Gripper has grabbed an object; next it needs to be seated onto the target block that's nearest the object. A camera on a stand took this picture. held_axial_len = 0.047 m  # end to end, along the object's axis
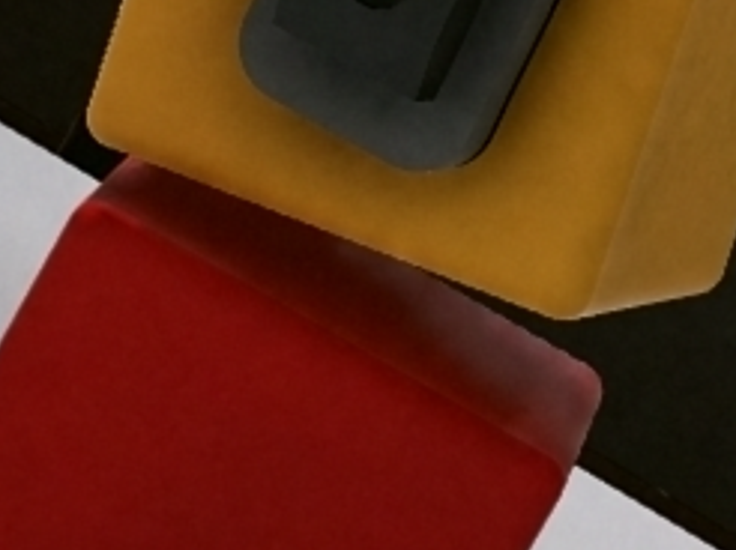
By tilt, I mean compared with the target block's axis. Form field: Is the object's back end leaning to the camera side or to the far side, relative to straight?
The back end leans 2° to the far side.

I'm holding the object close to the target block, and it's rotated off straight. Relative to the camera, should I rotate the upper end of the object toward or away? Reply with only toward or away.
toward

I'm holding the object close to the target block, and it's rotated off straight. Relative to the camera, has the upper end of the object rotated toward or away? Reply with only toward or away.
away

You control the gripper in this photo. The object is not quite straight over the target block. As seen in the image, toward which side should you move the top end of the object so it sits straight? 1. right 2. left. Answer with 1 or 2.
1

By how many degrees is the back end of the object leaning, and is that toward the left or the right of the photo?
11°, toward the left.

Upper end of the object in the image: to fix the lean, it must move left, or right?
right

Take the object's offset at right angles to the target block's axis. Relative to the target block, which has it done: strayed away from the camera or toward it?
away
